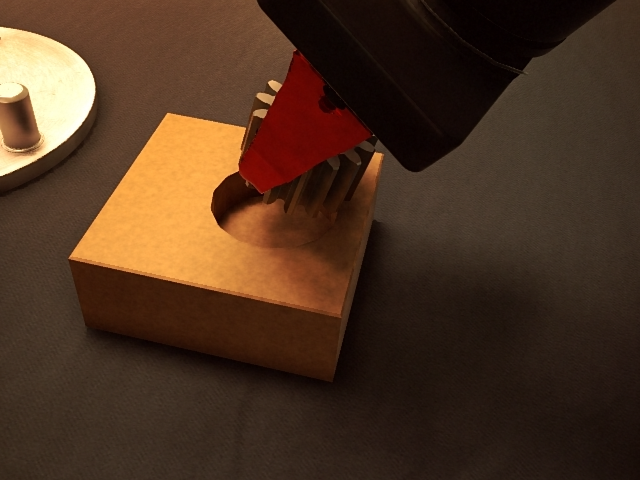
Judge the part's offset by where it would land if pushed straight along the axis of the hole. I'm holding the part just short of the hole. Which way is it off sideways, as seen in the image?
Right.
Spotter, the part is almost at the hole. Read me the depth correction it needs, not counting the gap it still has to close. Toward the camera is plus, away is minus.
+9 mm
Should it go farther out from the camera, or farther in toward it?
Farther in toward the camera, 9 mm.
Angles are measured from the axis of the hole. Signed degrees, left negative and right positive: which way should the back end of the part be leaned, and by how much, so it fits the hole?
-12°
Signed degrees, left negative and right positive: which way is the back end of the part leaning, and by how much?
+12°
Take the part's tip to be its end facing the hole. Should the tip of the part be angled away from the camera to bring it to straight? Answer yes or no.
no
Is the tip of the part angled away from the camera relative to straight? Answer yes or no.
yes
